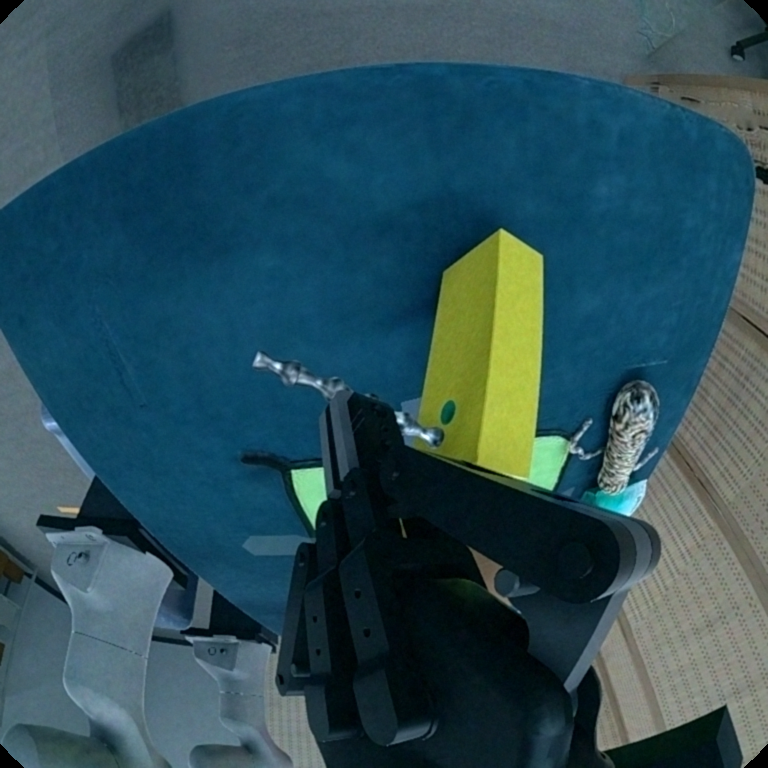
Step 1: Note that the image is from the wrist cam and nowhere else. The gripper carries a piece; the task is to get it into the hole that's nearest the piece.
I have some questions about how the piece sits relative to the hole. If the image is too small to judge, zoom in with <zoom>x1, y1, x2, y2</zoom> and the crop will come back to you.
<zoom>380, 380, 500, 500</zoom>
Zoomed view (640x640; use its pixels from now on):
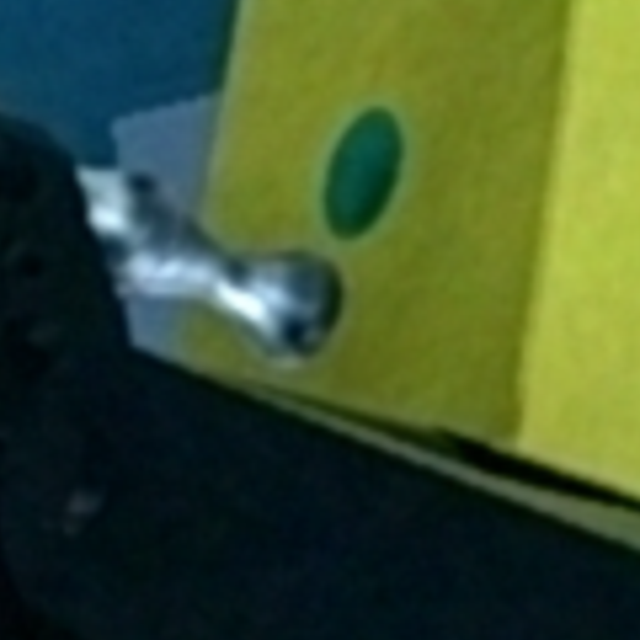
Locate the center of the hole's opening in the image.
(361,173)
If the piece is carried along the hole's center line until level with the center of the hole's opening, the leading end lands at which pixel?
(378,332)
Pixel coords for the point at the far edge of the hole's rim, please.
(331,166)
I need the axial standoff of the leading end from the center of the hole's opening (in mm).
7 mm
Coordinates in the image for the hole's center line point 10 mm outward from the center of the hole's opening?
(267,143)
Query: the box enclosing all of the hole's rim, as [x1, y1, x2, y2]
[327, 114, 398, 233]
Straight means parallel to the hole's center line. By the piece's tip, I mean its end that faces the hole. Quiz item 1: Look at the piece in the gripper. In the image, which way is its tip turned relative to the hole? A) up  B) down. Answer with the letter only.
B
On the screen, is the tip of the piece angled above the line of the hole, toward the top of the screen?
No
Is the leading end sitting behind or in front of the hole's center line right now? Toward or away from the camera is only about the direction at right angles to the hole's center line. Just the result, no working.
in front
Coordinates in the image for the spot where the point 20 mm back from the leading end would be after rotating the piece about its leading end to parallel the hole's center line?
(94,253)
